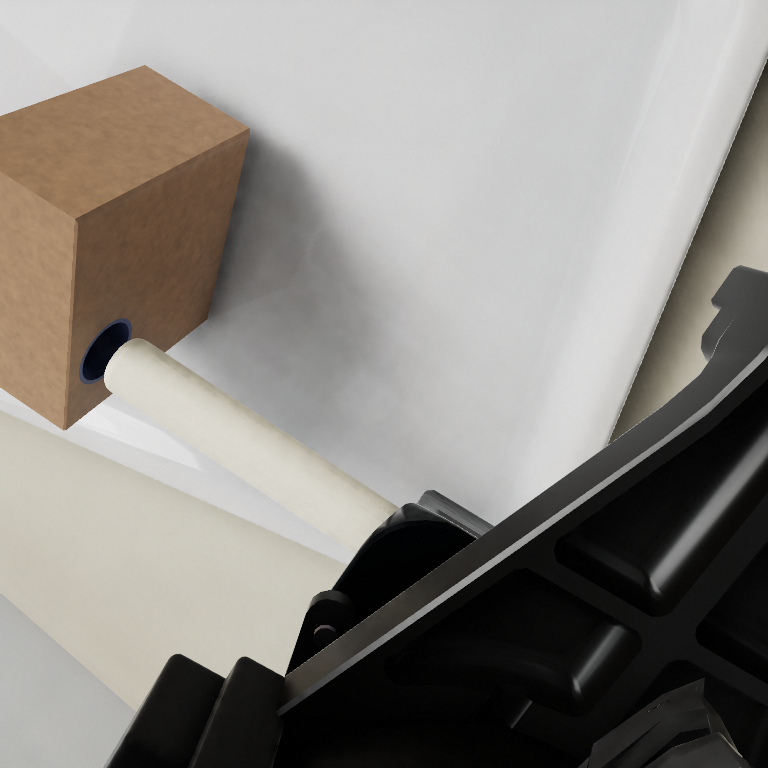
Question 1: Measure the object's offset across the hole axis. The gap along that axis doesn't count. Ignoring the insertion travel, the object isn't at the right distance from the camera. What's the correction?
Move it farther from the camera.
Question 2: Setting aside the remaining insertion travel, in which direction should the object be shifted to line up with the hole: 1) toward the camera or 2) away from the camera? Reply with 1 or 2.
2
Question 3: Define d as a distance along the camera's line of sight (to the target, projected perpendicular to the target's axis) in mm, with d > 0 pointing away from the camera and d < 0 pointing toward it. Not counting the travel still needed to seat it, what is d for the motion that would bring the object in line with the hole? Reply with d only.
5.2
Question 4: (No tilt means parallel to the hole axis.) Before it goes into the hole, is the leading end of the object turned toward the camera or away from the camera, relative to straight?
toward
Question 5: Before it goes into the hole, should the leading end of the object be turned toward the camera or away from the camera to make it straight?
away
